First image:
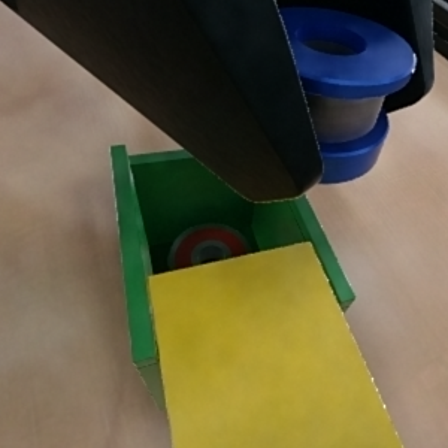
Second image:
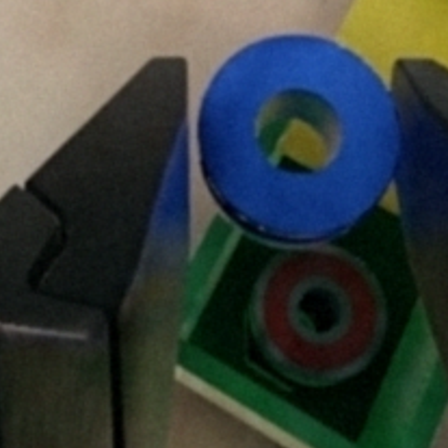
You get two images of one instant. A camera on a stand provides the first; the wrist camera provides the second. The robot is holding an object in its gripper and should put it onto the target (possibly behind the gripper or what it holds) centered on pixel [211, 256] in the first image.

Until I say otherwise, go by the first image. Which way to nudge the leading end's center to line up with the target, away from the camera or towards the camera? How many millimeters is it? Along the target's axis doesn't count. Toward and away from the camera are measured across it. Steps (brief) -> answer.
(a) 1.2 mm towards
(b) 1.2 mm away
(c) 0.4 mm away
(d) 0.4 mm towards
Leading end at [310, 137], target at [211, 256]
Gap along the axis ≈ 39.1 mm
Pushed straight on, it lands at [272, 269]
Its miss has a component of 4.6 px towards the camera
Scale that way ≈ 3.89 px/mm
Offset = 4.6 / 3.89 = 1.2 mm
So: b

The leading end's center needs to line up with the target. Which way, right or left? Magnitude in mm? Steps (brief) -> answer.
Leading end at [310, 137], target at [211, 256]
Gap along the axis ≈ 39.1 mm
Pushed straight on, it lands at [272, 269]
Its miss has a component of 61.8 px right
Scale that way ≈ 4.45 px/mm
Offset = 61.8 / 4.45 = 13.9 mm
So: left, 13.9 mm

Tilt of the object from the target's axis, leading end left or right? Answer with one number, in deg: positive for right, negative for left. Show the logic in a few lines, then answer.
Leading end at [310, 137]
10 mm back along its center line: [324, 71]
If it were straight, that would be at [328, 75]
The difference has a component of 3.7 px left
At about 8.06 px/mm, that's 3.7 / 8.06 = 0.5 mm
Its tail end leans asin(0.5 / 10) = 3° that way, so its leading end points right
So: 3

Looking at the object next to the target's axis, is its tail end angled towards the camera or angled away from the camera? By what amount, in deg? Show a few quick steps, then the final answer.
If it were straight, the object would be seen about 51° from end-on
It's seen about 55° from end-on
Its tail end leans 55 - 51 = 4° away from the camera, so its leading end points towards the camera
So: away, 4°

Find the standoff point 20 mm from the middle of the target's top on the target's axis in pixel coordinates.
[212, 200]

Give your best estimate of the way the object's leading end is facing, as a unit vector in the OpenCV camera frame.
[-0.12, 0.68, 0.73]

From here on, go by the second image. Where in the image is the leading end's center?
[288, 155]

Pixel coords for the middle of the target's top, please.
[319, 309]

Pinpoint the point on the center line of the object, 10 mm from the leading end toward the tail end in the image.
[295, 138]

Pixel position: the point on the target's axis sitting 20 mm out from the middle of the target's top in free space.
[339, 290]

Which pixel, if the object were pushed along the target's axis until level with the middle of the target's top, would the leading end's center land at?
[262, 224]

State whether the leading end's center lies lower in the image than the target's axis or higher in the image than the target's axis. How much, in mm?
higher, 11.8 mm

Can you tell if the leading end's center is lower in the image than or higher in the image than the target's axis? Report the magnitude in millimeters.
higher, 11.8 mm
